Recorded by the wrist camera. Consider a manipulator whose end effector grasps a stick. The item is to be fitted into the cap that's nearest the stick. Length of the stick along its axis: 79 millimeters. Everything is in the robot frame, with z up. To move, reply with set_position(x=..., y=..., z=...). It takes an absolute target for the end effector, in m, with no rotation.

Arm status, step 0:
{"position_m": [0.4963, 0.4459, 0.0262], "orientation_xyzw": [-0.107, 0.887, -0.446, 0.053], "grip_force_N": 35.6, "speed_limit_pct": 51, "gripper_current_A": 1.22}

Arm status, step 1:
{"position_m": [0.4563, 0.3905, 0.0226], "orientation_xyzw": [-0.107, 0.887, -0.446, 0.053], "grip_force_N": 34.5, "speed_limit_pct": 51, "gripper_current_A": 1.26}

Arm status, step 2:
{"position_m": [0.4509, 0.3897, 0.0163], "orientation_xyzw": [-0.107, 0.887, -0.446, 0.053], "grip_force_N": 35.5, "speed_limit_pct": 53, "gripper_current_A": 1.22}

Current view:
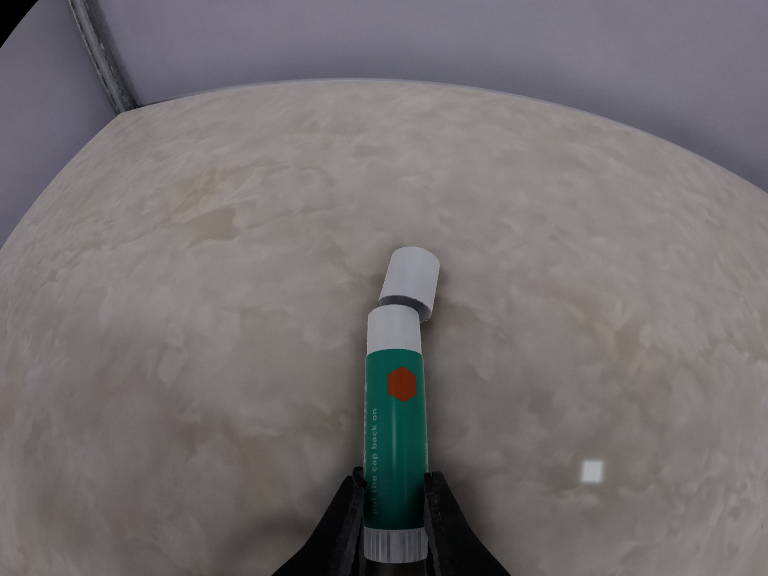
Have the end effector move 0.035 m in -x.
set_position(x=0.4159, y=0.3897, z=0.0163)
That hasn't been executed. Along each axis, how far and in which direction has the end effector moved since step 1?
[-0.0054, -0.0008, -0.0063]
